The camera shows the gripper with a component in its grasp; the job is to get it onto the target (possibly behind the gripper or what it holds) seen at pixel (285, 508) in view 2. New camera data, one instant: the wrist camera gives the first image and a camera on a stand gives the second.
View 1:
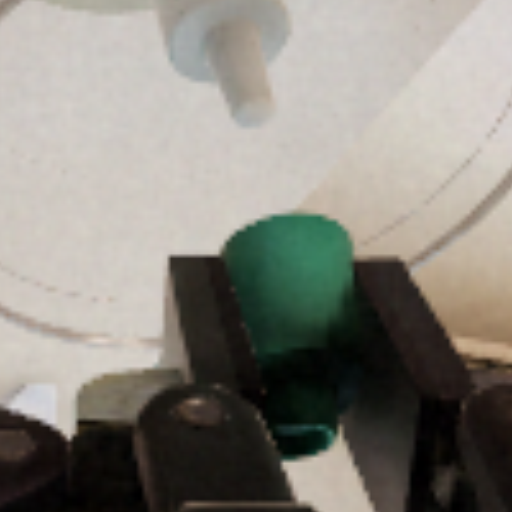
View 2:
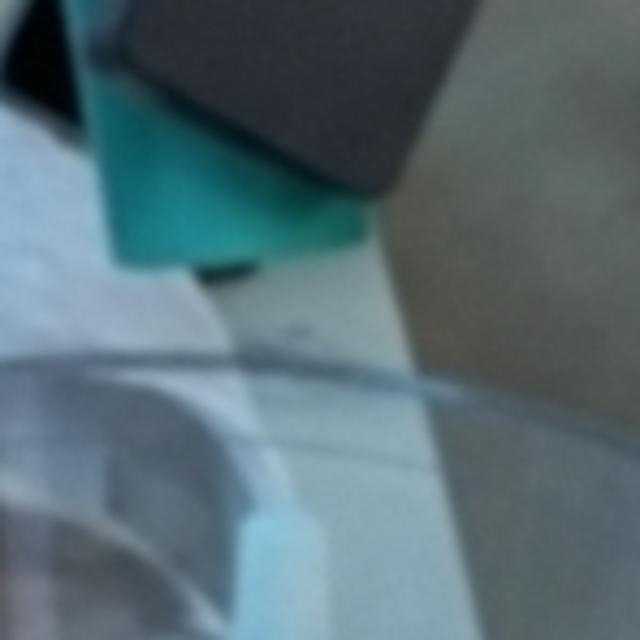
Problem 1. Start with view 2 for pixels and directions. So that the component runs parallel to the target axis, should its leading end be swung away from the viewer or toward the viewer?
Away
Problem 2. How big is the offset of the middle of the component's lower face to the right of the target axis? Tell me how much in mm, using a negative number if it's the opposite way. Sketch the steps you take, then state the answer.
Leading end at x=243, y=258, target at x=285, y=508
Gap along the axis ≈ 19.1 mm
Pushed straight on, it lands at x=235, y=508
Its miss has a component of 49.7 px to the left
Scale that way ≈ 13.54 px/mm
Offset = 49.7 / 13.54 = 3.7 mm
Final answer: -3.7
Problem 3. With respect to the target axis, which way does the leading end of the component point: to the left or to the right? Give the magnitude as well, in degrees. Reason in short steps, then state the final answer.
Leading end at x=243, y=258
10 mm back along its center line: x=225, y=119
If it were straight, that would be at x=246, y=120
The difference has a component of 21.8 px to the left
At about 14.54 px/mm, that's 21.8 / 14.54 = 1.5 mm
Its rear end leans asin(1.5 / 10) = 9° that way, so its leading end points to the right
Final answer: 9 degrees right
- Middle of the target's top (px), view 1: x=257, y=121
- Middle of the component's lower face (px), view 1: x=284, y=249
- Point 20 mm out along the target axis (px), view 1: x=298, y=236
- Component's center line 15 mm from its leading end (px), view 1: x=289, y=350
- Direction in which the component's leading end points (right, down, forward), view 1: [0.02, -0.85, 0.53]
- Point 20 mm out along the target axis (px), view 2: x=296, y=246
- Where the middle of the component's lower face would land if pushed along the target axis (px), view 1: x=246, y=140
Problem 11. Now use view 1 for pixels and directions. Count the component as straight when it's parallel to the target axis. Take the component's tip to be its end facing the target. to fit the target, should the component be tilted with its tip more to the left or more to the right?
left
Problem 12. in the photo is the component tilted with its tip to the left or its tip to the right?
right
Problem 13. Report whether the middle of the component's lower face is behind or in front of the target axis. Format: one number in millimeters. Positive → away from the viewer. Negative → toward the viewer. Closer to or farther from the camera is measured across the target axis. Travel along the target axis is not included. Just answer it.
3.0
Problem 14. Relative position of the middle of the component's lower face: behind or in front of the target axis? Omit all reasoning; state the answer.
Behind
